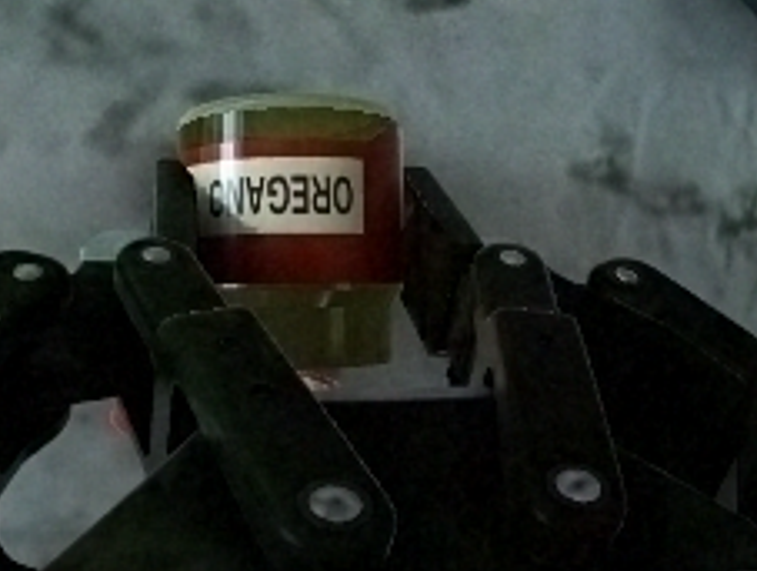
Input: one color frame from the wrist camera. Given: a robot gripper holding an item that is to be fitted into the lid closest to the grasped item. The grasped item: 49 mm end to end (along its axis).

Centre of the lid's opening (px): (232, 371)
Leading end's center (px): (289, 361)
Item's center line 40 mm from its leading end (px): (288, 157)
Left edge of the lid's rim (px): (129, 357)
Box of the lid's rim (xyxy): [129, 355, 335, 390]
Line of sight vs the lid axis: 83°
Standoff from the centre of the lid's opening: 3 mm
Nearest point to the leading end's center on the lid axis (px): (234, 355)
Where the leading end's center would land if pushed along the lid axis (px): (286, 378)

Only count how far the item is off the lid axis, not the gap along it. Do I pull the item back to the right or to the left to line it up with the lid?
left

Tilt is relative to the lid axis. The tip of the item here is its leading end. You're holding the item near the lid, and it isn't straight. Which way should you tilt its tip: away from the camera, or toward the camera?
away

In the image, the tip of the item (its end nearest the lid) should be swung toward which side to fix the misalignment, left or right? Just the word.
left

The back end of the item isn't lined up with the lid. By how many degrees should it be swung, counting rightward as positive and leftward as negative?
+7°
